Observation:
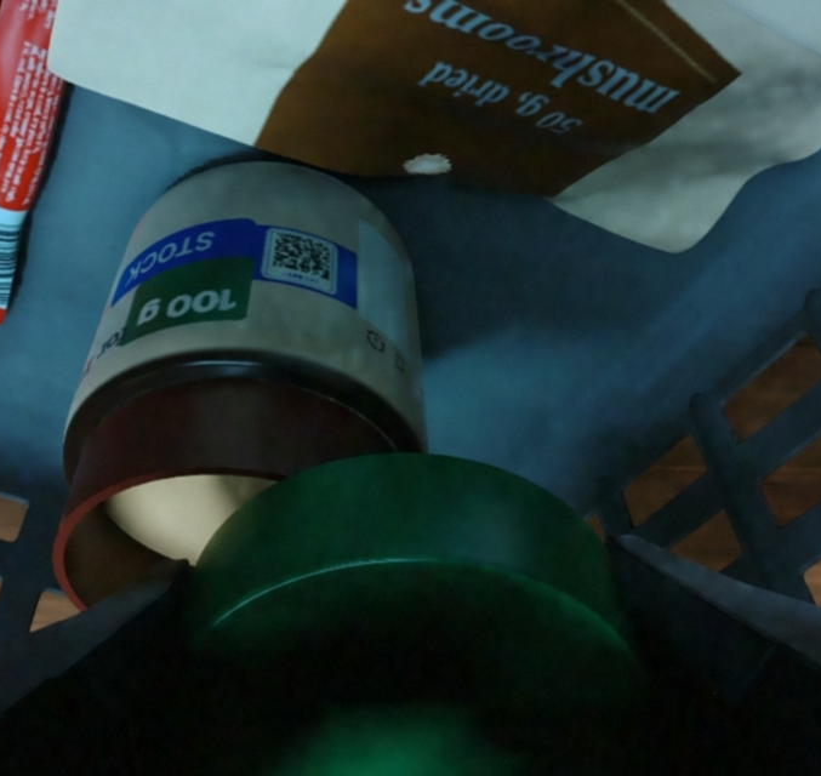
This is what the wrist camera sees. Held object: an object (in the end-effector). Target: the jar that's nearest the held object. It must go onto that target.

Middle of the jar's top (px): (234, 581)
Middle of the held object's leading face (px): (403, 628)
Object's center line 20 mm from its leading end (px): (405, 739)
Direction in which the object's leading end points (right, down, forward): [0.02, -0.52, 0.86]
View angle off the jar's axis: 58°
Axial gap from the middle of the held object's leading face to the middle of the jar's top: 10.4 mm
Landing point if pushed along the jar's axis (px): (401, 571)

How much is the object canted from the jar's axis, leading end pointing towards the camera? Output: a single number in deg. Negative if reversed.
-13

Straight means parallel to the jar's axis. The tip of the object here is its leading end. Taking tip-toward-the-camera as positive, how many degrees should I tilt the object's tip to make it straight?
13 degrees

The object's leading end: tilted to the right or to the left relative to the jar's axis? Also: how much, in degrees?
Right, 2°

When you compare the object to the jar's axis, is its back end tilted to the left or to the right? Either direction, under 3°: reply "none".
none

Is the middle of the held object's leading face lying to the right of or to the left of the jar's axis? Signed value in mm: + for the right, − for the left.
27.3

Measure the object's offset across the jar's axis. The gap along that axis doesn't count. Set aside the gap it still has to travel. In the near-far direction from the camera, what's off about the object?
It's too near the camera.

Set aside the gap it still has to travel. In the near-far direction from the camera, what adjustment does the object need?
Move it farther from the camera.
